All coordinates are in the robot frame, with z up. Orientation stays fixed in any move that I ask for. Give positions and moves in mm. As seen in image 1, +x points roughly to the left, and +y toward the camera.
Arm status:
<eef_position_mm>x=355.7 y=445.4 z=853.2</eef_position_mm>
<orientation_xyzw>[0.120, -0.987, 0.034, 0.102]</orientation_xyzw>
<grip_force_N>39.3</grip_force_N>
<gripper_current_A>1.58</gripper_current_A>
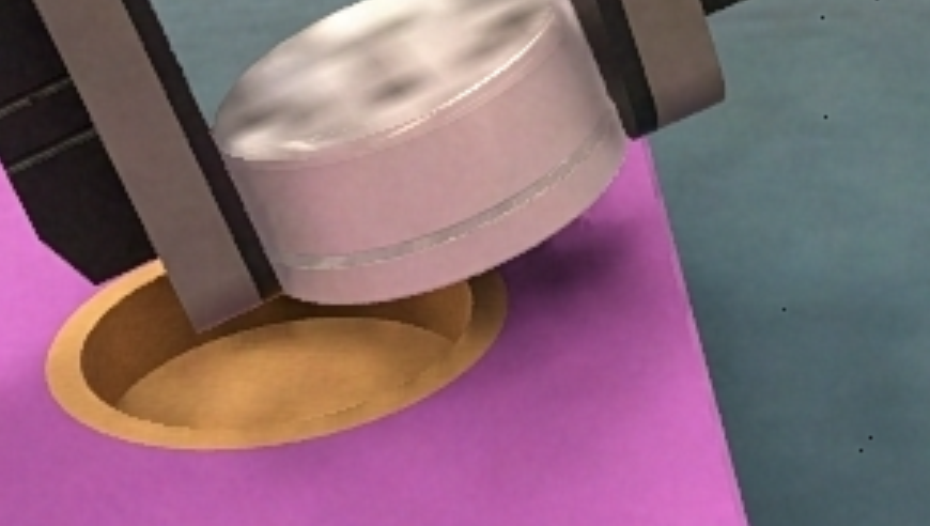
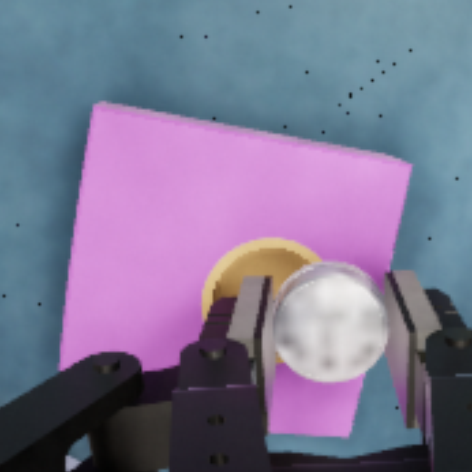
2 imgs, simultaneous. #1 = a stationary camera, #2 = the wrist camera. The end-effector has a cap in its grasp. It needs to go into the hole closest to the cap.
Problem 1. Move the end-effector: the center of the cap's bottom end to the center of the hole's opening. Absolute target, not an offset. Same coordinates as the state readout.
x=369.3 y=446.9 z=845.5
